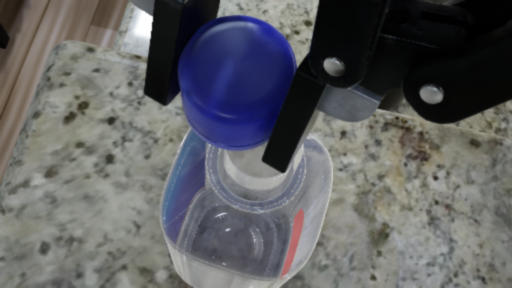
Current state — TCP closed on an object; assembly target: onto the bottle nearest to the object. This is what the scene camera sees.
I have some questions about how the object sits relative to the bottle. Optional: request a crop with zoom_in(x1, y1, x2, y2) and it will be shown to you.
zoom_in(140, 0, 370, 230)
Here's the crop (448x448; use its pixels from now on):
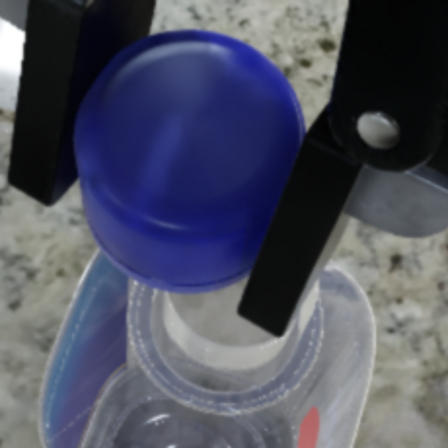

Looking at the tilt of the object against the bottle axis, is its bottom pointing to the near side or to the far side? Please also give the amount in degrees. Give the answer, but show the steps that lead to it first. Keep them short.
If it were straight, the object would be seen about 25° from end-on
It's seen about 22° from end-on
Its top leans 25 - 22 = 3° to the near side, so its bottom points to the far side
Final answer: Far side, 3°

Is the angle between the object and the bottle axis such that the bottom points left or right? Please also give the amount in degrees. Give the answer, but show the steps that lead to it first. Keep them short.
Bottom at [188, 194]
20 mm back along its center line: [190, 136]
If it were straight, that would be at [196, 129]
The difference has a component of 4.1 px left
At about 7.76 px/mm, that's 4.1 / 7.76 = 0.5 mm
Its top leans asin(0.5 / 20) = 1° that way, so its bottom points right
Final answer: Right, 1°

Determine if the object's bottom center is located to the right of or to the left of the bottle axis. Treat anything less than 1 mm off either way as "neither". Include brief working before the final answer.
Bottom at [188, 194], bottle at [237, 278]
Gap along the axis ≈ 10.0 mm
Pushed straight on, it lands at [184, 221]
Its miss has a component of 62.9 px left
Scale that way ≈ 6.51 px/mm
Offset = 62.9 / 6.51 = 9.7 mm
Final answer: Left

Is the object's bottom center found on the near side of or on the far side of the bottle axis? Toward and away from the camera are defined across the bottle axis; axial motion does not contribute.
Far side

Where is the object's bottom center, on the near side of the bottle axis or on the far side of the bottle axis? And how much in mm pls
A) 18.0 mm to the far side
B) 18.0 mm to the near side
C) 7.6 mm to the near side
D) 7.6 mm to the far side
D
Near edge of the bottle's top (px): [222, 357]
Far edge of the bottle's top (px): [251, 204]
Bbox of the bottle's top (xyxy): [155, 203, 318, 357]
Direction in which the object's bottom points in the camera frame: [-0.05, 0.30, 0.95]
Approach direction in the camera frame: [-0.09, 0.34, 0.94]
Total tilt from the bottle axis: 4°
